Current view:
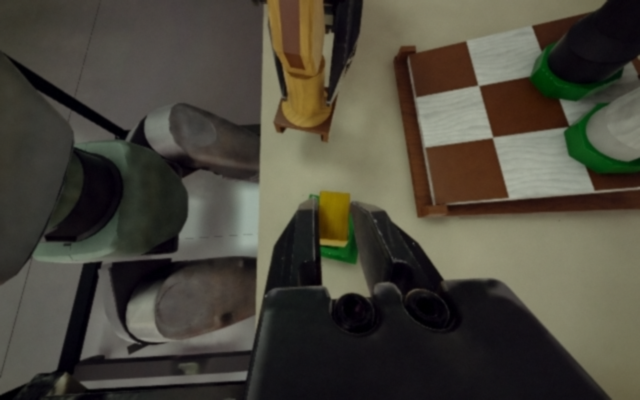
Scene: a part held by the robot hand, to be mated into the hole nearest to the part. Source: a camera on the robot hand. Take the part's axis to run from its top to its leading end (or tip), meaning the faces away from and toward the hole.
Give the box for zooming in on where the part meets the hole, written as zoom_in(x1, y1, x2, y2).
zoom_in(280, 200, 380, 300)
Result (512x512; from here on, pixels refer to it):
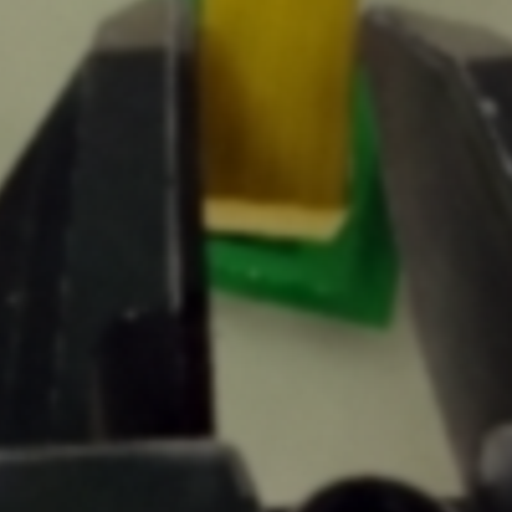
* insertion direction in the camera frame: [0.00, 0.25, 0.97]
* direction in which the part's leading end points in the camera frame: [0.01, 0.37, 0.93]
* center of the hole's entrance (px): [266, 147]
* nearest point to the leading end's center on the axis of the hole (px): [282, 113]
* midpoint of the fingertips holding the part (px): [268, 35]
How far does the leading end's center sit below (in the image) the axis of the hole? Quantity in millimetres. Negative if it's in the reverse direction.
0.2
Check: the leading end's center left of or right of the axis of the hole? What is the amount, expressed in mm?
left, 1.7 mm
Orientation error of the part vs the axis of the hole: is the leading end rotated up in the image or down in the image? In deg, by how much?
down, 7°
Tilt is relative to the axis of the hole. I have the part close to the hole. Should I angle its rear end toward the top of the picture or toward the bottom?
Bottom
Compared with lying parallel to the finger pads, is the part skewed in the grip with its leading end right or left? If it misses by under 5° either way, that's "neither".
neither
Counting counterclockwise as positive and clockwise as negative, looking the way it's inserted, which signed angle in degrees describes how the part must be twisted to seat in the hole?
-7°
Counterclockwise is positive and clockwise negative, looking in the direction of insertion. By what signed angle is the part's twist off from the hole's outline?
+7°
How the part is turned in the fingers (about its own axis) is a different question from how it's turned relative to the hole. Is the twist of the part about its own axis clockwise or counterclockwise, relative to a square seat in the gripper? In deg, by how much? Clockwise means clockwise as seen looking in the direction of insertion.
clockwise, 8°
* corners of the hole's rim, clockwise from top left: [225, 39], [347, 66], [308, 261], [181, 232]
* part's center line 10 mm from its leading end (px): [272, 87]
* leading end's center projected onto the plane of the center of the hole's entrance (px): [254, 149]
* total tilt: 8°
